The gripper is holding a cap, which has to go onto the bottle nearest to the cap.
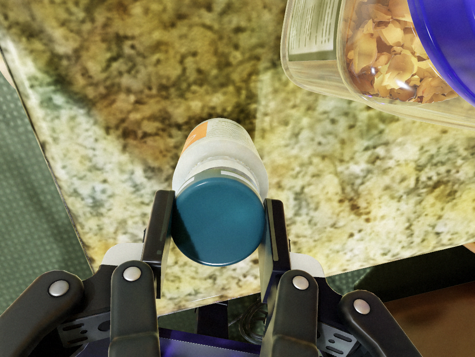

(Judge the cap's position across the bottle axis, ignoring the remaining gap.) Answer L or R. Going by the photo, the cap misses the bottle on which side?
L

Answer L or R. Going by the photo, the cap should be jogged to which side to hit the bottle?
R

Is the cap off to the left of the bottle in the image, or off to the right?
It's off to the left.
